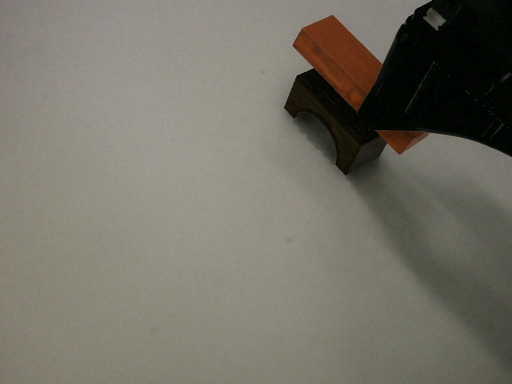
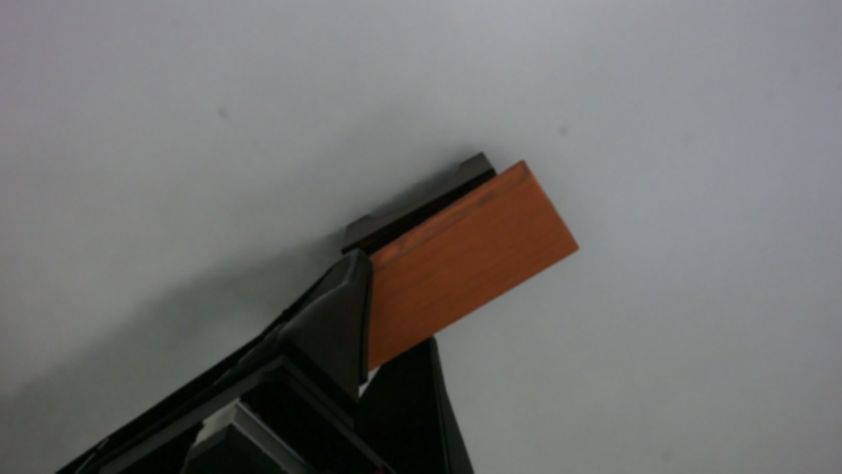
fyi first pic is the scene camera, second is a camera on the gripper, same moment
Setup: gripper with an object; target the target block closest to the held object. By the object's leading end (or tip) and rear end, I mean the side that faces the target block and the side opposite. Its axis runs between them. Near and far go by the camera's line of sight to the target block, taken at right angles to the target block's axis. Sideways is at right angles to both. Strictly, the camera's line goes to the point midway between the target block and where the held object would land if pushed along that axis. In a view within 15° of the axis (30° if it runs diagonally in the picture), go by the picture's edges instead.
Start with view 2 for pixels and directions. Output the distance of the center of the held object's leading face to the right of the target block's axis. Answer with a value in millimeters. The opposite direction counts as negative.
-3.6
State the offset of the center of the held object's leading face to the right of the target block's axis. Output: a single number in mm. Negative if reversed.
-3.6
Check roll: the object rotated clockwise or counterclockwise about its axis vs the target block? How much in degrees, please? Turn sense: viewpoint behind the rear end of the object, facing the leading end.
6 degrees counterclockwise
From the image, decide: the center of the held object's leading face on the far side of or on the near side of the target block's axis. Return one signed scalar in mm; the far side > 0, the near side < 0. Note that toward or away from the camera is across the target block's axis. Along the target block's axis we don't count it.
2.3
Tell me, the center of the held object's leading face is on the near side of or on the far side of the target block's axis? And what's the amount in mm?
2.3 mm to the far side
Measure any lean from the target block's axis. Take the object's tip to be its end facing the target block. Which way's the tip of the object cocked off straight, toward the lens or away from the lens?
Toward
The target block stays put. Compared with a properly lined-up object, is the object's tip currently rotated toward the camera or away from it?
The tip is rotated 9° toward the camera.
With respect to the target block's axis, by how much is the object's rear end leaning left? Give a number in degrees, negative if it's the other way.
1
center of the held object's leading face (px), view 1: [358, 91]
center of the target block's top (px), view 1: [346, 101]
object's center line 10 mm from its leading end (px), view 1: [367, 79]
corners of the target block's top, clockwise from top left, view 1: [295, 75], [332, 59], [397, 127], [361, 146]
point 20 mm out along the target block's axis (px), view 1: [357, 77]
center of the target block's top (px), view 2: [436, 245]
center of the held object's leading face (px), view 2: [428, 266]
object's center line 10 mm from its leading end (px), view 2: [430, 282]
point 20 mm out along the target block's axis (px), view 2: [440, 267]
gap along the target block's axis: 12.1 mm
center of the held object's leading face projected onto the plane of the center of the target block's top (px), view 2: [426, 253]
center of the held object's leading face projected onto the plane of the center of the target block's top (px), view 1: [352, 105]
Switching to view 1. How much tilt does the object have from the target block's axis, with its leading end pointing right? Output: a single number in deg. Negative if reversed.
-8
